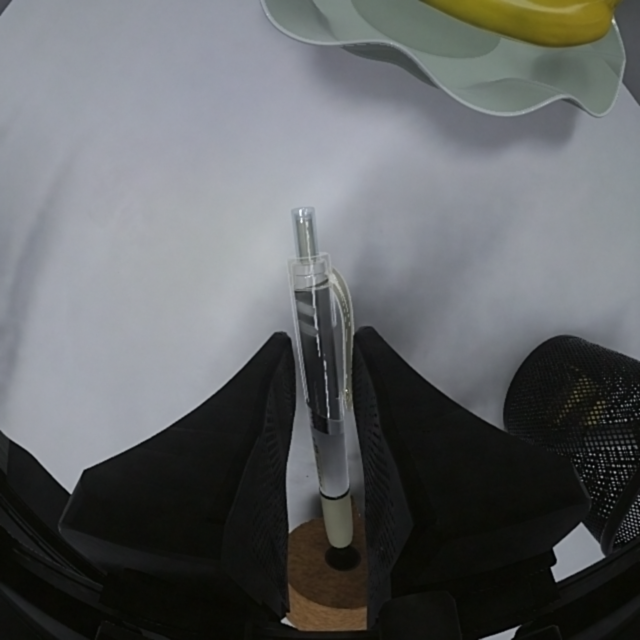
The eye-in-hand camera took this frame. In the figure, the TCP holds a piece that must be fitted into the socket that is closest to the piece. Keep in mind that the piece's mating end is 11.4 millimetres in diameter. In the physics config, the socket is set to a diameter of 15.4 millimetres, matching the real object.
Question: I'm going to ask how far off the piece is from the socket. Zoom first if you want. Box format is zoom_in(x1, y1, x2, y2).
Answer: zoom_in(300, 490, 410, 600)
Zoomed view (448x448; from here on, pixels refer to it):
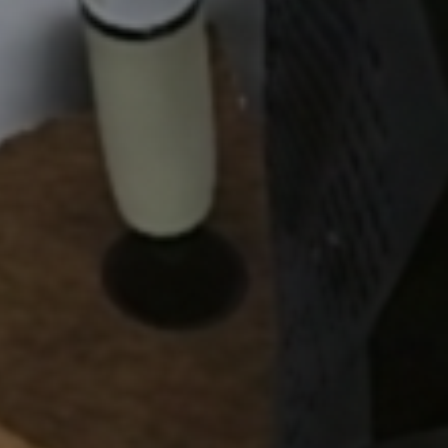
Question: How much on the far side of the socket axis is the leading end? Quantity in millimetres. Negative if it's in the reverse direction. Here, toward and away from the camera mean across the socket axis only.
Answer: 2.6
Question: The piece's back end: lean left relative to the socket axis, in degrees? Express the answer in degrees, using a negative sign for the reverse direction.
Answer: 8
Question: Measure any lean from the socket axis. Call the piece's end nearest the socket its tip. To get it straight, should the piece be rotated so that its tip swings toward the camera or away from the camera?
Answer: Toward the camera
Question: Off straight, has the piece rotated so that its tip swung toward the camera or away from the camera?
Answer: Away from the camera
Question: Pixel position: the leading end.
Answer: [172, 252]
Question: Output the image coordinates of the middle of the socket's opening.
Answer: [175, 274]
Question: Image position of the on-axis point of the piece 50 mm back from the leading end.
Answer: [143, 18]
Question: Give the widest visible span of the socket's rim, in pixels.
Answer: 128 px
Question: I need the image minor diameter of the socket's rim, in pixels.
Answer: 94 px
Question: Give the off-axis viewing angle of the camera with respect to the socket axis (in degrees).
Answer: 37°
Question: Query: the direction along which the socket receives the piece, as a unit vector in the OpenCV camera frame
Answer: [-0.08, 0.98, 0.19]
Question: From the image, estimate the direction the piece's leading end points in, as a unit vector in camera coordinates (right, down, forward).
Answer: [0.10, 0.94, 0.34]
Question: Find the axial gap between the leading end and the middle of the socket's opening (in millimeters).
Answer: 1.1 mm
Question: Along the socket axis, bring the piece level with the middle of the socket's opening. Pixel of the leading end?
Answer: [171, 257]
